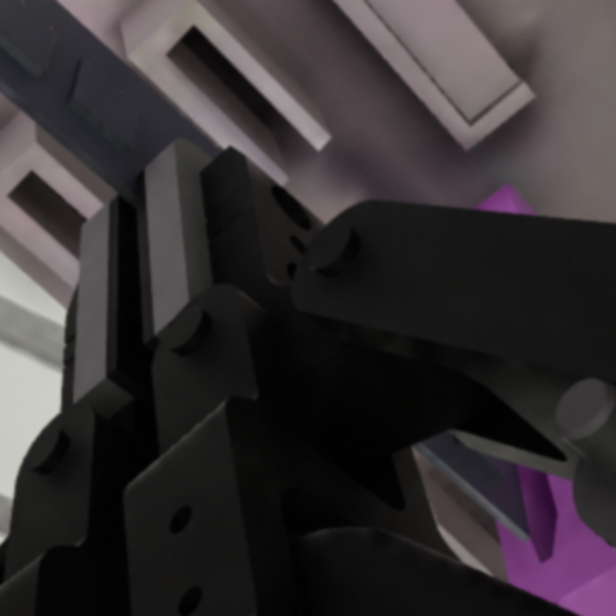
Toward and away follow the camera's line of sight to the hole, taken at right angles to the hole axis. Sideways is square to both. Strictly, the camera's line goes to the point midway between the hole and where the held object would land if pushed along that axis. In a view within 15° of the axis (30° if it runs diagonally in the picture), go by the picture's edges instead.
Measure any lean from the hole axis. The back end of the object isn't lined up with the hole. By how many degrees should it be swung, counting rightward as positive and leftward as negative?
+3°
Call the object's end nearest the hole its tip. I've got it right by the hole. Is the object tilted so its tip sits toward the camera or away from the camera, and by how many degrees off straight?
Tip toward the camera, 2°
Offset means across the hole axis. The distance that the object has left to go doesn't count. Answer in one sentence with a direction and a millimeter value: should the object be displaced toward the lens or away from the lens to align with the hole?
It should be displaced 1.6 mm away from the lens.
